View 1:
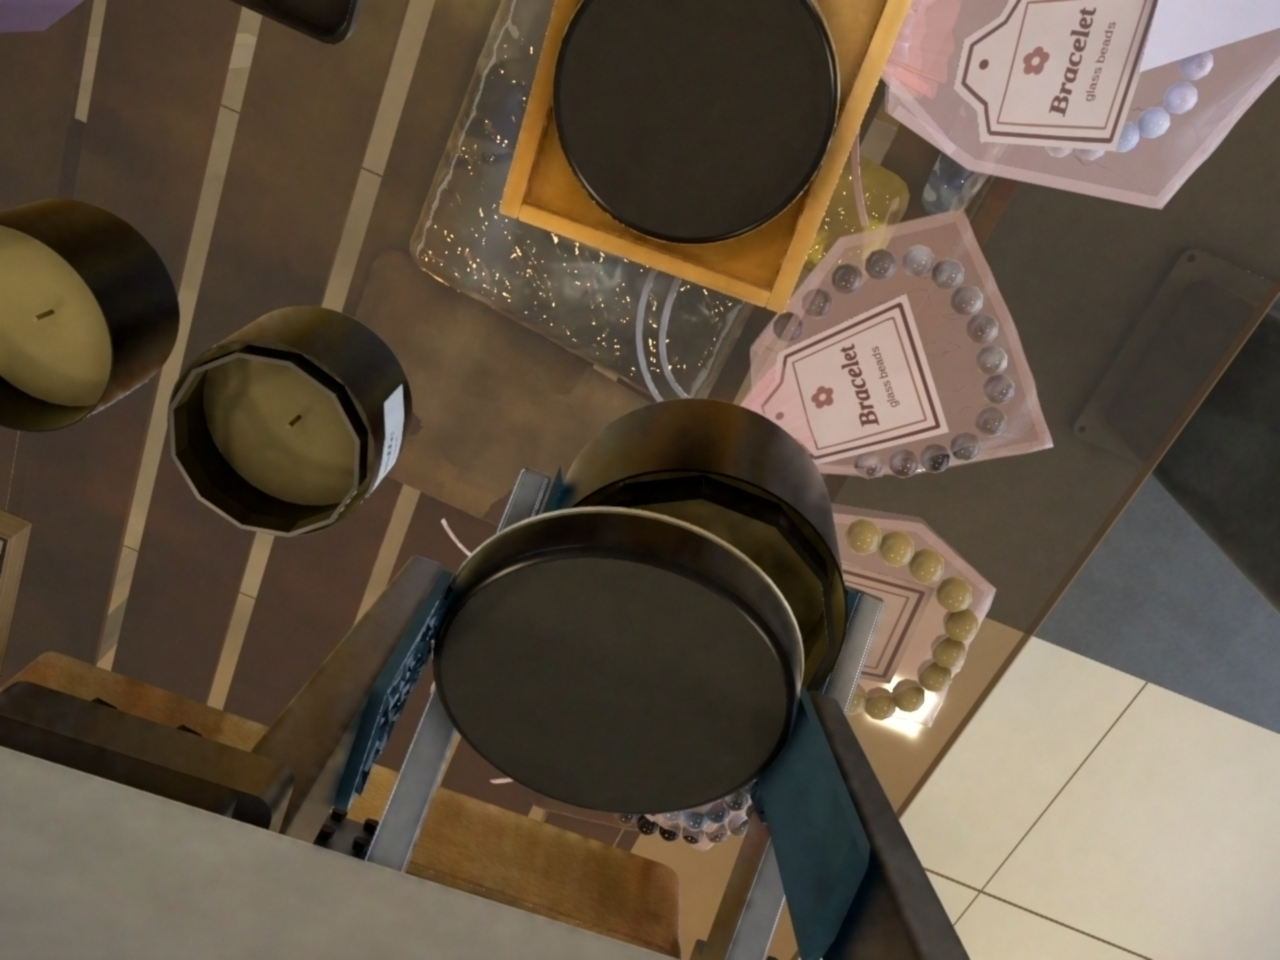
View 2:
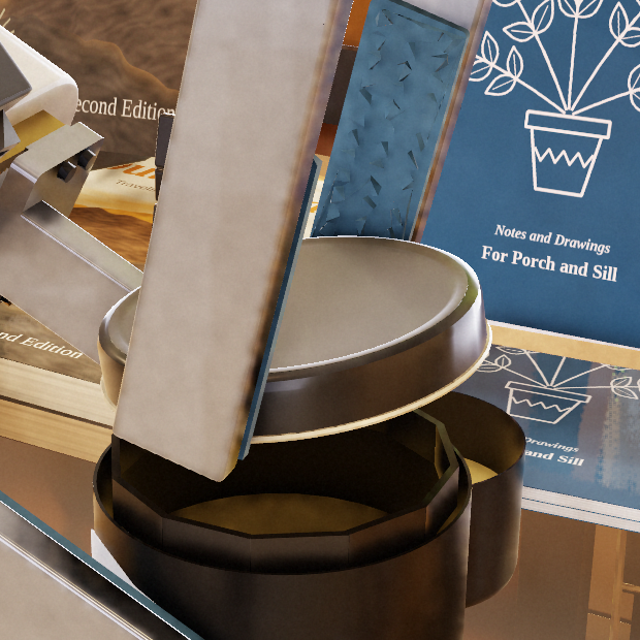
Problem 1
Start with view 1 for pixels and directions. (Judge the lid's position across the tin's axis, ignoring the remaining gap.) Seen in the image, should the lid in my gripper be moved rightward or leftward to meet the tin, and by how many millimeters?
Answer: Rightward, 11.2 mm

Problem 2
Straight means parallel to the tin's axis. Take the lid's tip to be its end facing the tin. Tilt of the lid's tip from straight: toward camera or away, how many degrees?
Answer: Toward, 9.0°
